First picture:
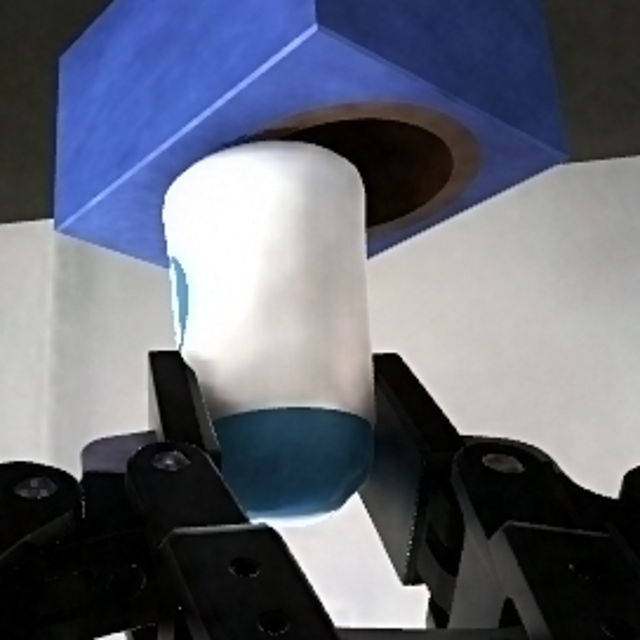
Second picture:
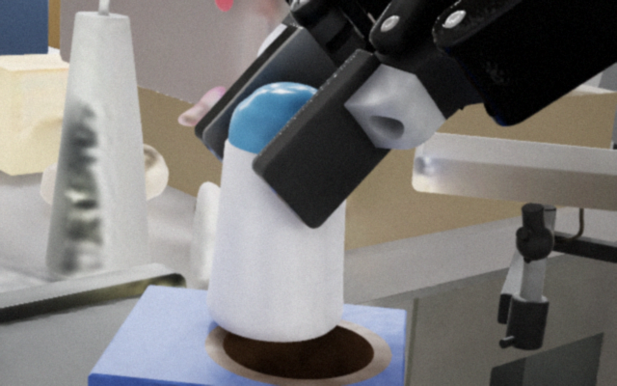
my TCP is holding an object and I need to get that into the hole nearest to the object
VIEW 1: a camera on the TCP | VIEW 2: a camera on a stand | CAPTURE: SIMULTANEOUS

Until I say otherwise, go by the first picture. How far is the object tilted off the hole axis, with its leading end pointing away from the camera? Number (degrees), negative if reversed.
-0.5
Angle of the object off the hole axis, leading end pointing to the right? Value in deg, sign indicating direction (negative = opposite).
-1.3
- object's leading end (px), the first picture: (260, 189)
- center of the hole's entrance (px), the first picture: (341, 181)
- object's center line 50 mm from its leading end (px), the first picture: (282, 461)
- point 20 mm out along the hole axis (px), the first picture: (350, 282)
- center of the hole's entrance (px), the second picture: (298, 347)
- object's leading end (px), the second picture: (274, 317)
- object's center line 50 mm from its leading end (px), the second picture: (287, 125)
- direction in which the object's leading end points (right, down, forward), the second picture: [-0.08, 0.95, 0.29]
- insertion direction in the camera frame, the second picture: [-0.07, 0.96, 0.27]
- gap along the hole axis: 2 mm
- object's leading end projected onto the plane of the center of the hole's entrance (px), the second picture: (273, 325)
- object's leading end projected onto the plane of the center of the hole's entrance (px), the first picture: (260, 179)
